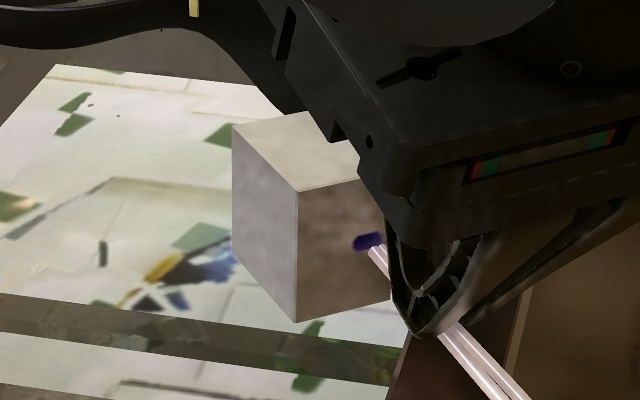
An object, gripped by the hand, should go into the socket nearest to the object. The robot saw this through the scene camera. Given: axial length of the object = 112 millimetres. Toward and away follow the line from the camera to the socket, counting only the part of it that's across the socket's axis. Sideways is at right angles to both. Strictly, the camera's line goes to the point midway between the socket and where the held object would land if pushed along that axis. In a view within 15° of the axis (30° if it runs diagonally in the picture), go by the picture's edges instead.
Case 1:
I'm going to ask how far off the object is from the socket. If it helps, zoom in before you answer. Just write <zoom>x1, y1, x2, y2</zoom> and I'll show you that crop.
<zoom>320, 190, 420, 290</zoom>
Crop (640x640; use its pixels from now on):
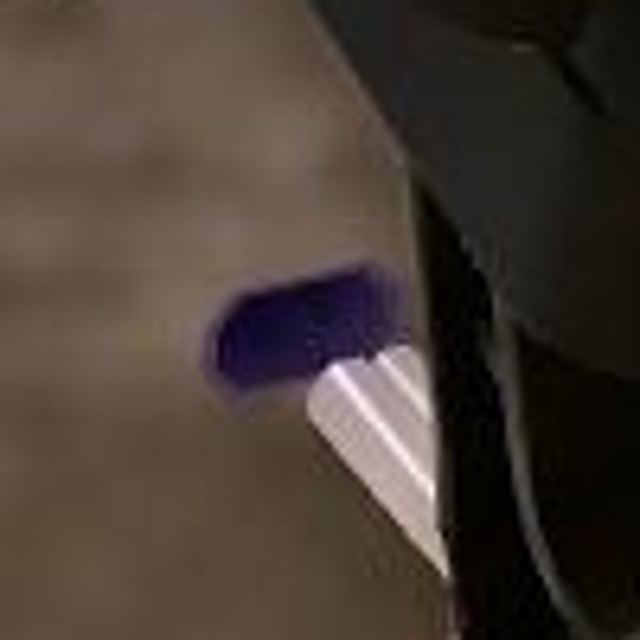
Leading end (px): [366, 386]
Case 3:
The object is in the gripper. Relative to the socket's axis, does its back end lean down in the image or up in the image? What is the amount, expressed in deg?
3 degrees down
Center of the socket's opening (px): [300, 331]
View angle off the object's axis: 48 degrees
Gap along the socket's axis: 1 mm
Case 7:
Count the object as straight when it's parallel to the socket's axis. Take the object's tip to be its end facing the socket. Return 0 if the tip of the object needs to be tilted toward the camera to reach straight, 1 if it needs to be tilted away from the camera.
1
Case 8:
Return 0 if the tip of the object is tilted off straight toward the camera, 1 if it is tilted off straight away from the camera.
0
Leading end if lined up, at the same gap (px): [311, 341]
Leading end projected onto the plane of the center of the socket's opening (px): [355, 376]
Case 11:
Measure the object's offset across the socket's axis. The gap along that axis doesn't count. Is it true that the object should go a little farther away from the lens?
No
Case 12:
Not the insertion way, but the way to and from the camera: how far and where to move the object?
3 mm closer to the camera
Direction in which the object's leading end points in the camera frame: [-0.48, -0.54, 0.70]
